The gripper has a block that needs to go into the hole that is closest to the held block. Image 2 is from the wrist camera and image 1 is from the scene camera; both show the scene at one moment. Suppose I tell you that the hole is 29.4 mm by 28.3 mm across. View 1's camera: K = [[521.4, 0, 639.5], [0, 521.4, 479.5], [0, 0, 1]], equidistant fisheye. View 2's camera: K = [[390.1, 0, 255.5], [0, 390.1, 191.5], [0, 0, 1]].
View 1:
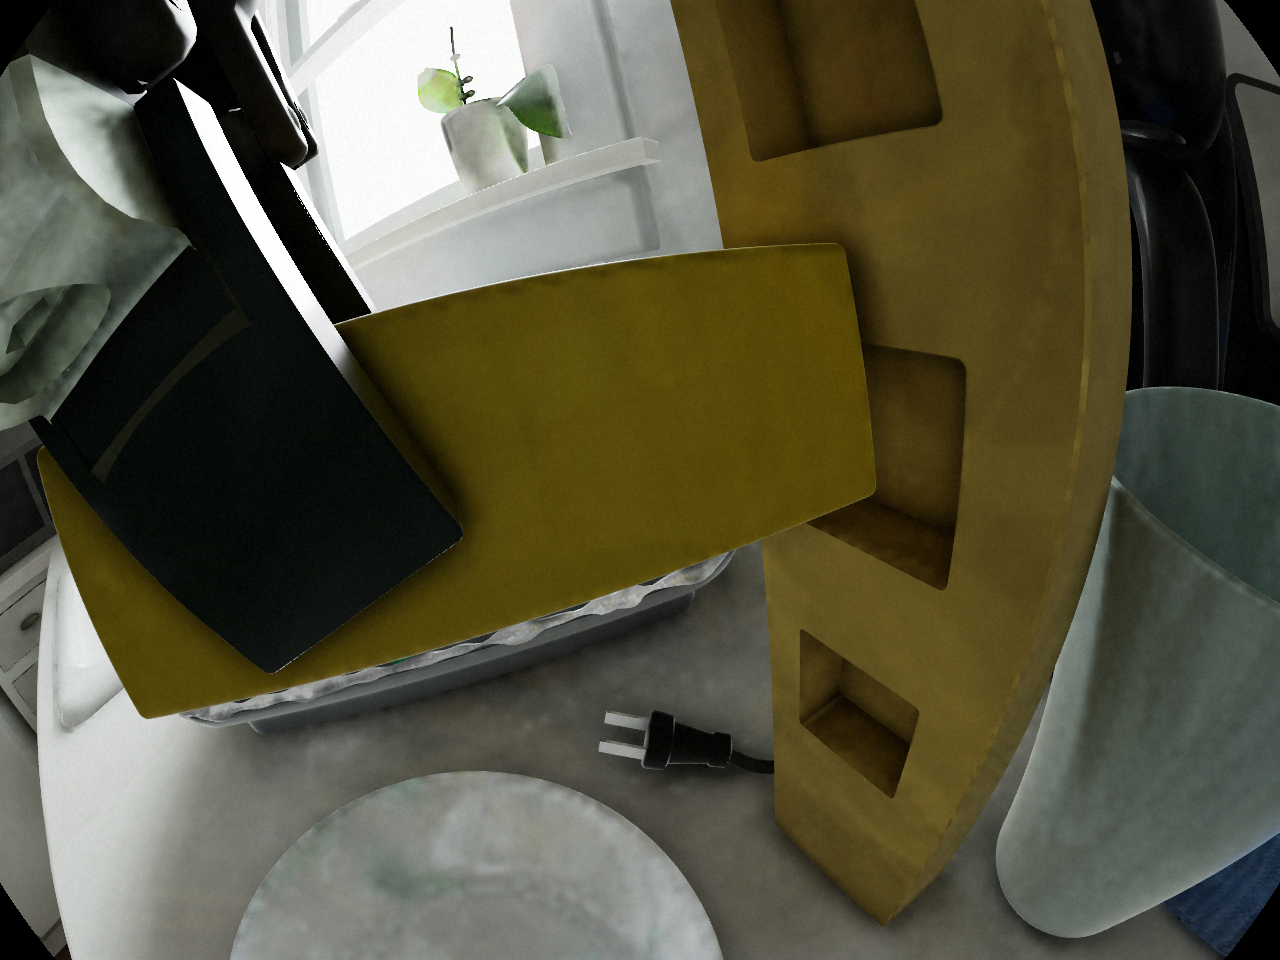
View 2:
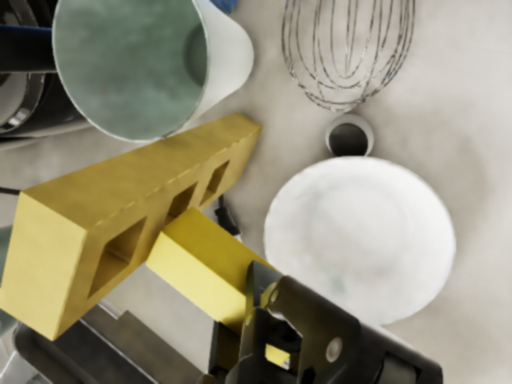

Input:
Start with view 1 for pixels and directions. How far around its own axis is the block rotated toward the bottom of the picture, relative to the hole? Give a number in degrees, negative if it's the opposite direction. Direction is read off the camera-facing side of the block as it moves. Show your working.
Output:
Across its leading end, its midline runs from [775, 262] to [808, 475]
Matched to the hole, that would run from [786, 260] to [798, 471]
So it's rolled about 9° toward the top of the picture
Answer: -9
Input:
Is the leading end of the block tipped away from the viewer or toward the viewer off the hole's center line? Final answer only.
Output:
toward
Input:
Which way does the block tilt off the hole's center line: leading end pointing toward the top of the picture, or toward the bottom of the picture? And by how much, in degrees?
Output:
6° down
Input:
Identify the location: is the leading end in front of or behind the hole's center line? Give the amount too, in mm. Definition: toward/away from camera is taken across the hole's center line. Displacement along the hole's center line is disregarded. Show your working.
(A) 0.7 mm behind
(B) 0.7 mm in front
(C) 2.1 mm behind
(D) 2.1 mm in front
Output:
View 1: leading end at [794, 370], hole at [865, 456]
View 2: leading end at [168, 234], hole at [178, 210]
Let g be the gap along the axis, d the offset away from view 1's camera, and s the offset downward in view 1
s ≈ -13.5 mm
In view 1 it looks 2.6 mm out along the axis: 0.7 g + 0.7 d + 0.1 s = 2.6
In view 2 it looks 2.1 mm out along the axis: 0.97 g + 0.21 d + 0.13 s = 2.1
Solving: g = 3.5 mm, d = 2.1 mm
Answer: C
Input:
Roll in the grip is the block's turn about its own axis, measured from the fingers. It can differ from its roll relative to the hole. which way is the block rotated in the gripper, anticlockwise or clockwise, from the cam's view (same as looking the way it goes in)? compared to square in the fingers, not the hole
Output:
anticlockwise
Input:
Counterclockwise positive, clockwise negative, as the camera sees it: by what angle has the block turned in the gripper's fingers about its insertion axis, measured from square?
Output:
14°
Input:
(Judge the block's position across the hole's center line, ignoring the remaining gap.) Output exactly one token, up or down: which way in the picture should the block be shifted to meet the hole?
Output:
down
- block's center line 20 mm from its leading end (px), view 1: [650, 403]
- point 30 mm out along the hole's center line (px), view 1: [668, 558]
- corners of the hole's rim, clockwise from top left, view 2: [173, 197], [198, 180], [181, 221], [155, 242]
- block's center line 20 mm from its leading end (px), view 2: [199, 257]
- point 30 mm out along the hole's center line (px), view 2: [227, 238]
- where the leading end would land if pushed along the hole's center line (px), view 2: [163, 230]
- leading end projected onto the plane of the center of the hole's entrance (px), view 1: [813, 364]
